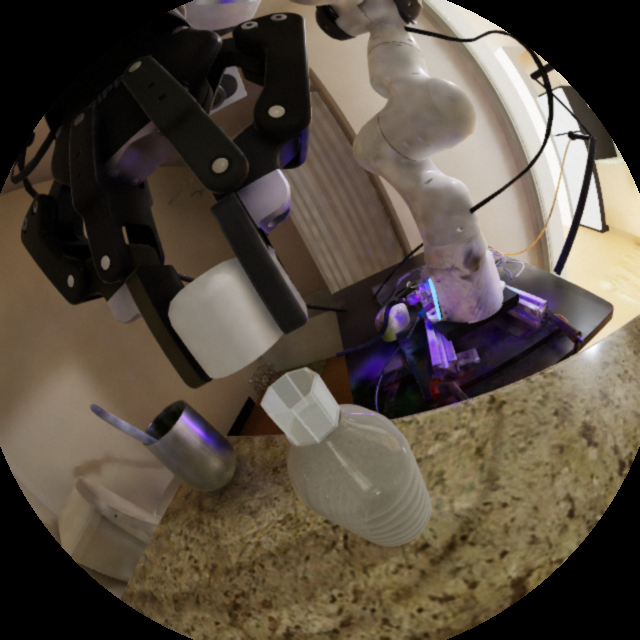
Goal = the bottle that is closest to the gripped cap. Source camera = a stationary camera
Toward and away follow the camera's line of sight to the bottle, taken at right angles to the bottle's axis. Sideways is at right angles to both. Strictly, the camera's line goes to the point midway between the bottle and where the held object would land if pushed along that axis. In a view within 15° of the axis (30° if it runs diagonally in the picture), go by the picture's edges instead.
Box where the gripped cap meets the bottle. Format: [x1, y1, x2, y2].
[110, 180, 390, 460]
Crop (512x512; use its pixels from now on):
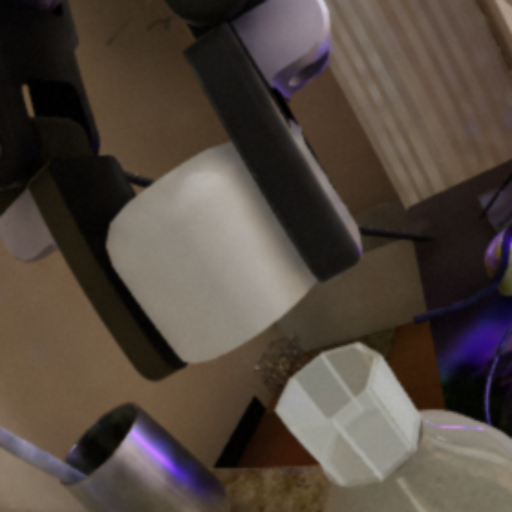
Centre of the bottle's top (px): (326, 383)
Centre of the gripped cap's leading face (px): (251, 303)
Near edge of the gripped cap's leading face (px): (267, 329)
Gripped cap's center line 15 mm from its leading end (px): (197, 224)
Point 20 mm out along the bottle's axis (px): (266, 300)
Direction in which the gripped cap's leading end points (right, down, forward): [0.47, 0.81, 0.34]
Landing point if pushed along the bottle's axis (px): (323, 400)
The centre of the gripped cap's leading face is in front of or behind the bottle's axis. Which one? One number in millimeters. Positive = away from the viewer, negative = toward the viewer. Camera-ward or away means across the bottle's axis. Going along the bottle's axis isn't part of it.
-4.1
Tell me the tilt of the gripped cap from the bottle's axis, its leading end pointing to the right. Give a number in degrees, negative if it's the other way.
0.6
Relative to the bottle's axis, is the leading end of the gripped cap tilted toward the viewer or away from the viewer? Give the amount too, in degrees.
0.9° toward
